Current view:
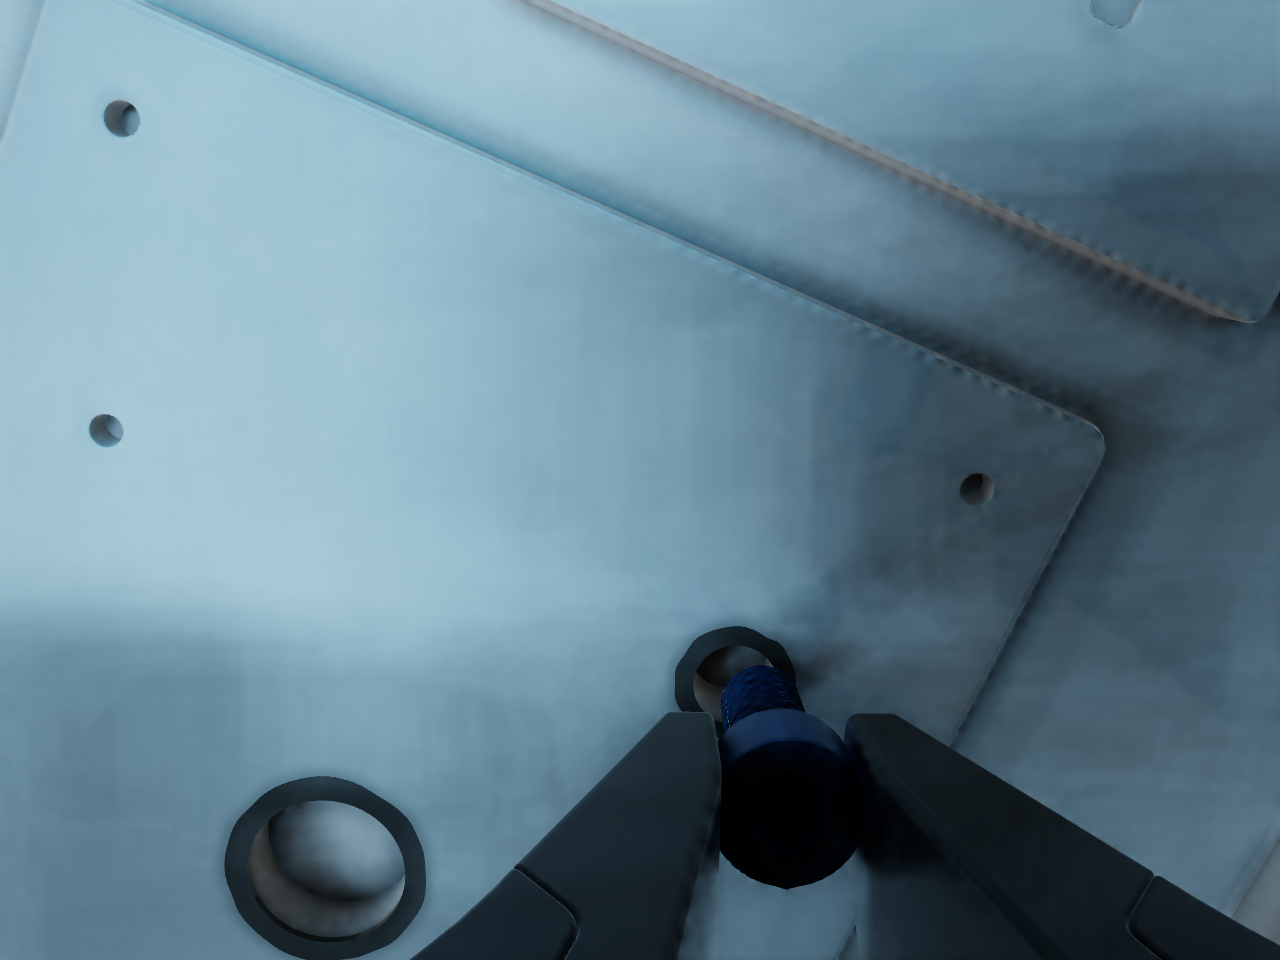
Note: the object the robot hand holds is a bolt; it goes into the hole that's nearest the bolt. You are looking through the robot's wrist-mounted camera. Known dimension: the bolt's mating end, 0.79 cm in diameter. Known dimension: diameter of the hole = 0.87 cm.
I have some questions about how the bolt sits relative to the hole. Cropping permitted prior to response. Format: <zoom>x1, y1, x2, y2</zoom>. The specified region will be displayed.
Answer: <zoom>540, 570, 910, 940</zoom>
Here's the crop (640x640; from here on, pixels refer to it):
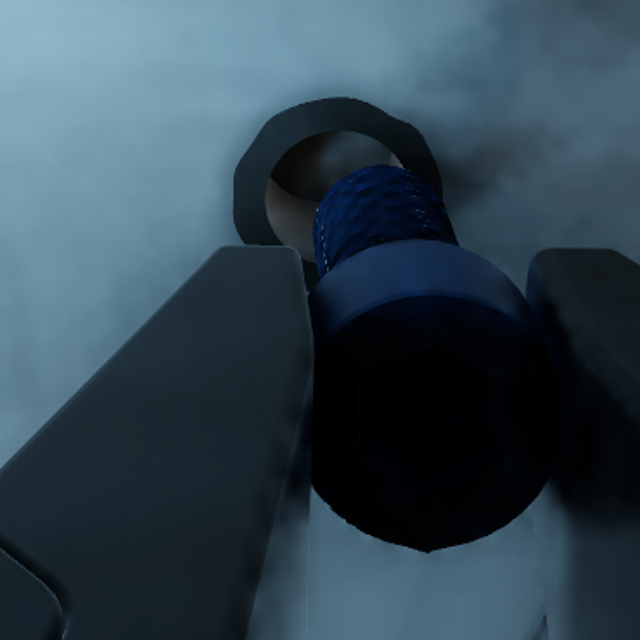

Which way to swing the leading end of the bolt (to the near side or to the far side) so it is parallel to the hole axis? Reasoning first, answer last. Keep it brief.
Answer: Leading end at (380, 228)
20 mm back along its center line: (413, 358)
If it were straight, that would be at (420, 393)
The difference has a component of 34.1 px to the near side
At about 18.73 px/mm, that's 34.1 / 18.73 = 1.8 mm
Its tail end leans asin(1.8 / 20) = 5° that way, so its leading end points to the far side
=> near side

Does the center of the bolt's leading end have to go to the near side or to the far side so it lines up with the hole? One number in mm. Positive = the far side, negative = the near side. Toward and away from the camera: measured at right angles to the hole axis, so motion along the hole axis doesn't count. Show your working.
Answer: Leading end at (380, 228), hole at (337, 198)
Gap along the axis ≈ 5.7 mm
Pushed straight in, it lands at (371, 189)
Its miss has a component of 2.0 px to the near side
Scale that way ≈ 15.43 px/mm
Offset = 2.0 / 15.43 = 0.1 mm
=> +0.1
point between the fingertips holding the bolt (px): (385, 349)
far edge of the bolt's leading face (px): (394, 292)
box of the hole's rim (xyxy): [266, 130, 409, 266]
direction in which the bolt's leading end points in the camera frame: [0.01, -0.14, 0.99]
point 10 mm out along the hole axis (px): (351, 268)
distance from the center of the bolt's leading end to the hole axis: 2.1 mm
